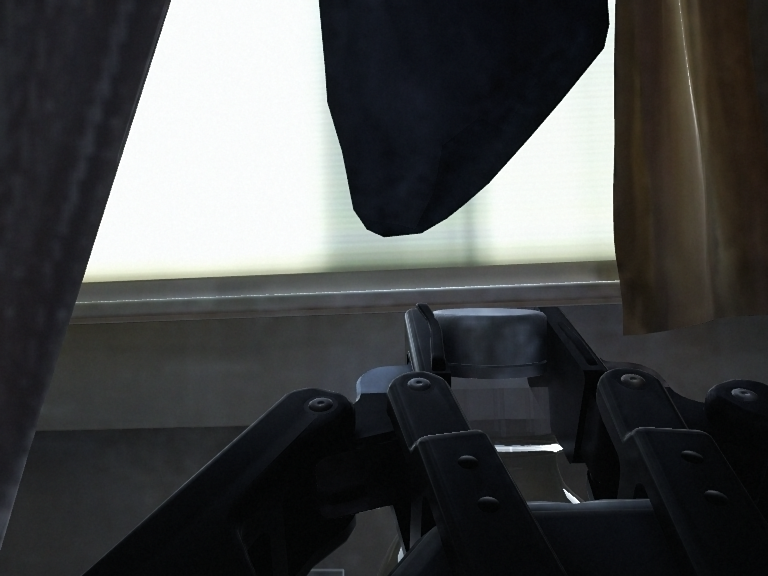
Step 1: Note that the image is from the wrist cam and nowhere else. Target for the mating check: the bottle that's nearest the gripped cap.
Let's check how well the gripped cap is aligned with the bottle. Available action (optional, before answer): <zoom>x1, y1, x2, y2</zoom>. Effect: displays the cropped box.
<zoom>370, 200, 610, 440</zoom>
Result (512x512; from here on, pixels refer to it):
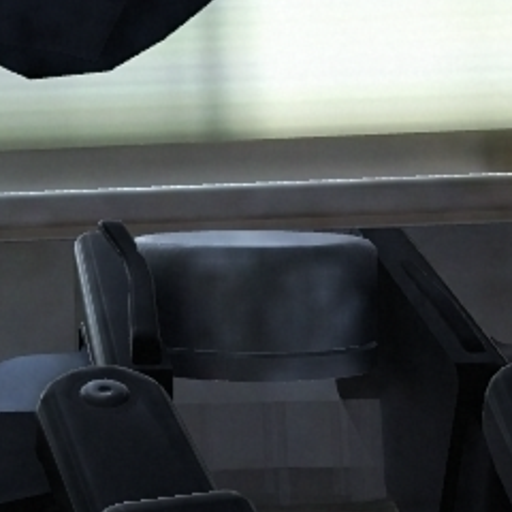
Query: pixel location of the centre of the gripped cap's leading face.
(249, 362)
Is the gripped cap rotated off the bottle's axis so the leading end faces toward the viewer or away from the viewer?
away
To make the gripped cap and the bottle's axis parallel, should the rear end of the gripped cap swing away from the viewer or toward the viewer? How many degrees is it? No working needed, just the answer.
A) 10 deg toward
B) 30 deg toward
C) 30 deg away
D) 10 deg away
D
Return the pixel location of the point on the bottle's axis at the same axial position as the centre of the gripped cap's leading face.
(271, 360)
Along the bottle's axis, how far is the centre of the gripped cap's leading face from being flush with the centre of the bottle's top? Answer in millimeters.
4.5 mm
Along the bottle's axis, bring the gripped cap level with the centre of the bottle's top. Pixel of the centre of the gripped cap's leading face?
(250, 402)
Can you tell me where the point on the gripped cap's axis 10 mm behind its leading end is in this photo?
(249, 274)
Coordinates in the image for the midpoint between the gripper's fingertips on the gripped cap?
(234, 304)
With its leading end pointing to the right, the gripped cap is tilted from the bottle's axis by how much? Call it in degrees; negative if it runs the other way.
-2
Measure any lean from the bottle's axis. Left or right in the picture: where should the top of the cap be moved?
Left
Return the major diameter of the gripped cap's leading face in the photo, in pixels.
255 px
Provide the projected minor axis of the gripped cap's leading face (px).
39 px
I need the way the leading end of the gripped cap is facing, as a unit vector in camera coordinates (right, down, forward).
[0.01, 1.00, 0.03]
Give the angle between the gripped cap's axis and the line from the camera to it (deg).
81 deg
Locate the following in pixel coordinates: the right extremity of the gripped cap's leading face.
(378, 364)
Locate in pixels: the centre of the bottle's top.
(273, 401)
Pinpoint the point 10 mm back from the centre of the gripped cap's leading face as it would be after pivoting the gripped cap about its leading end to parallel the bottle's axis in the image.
(245, 274)
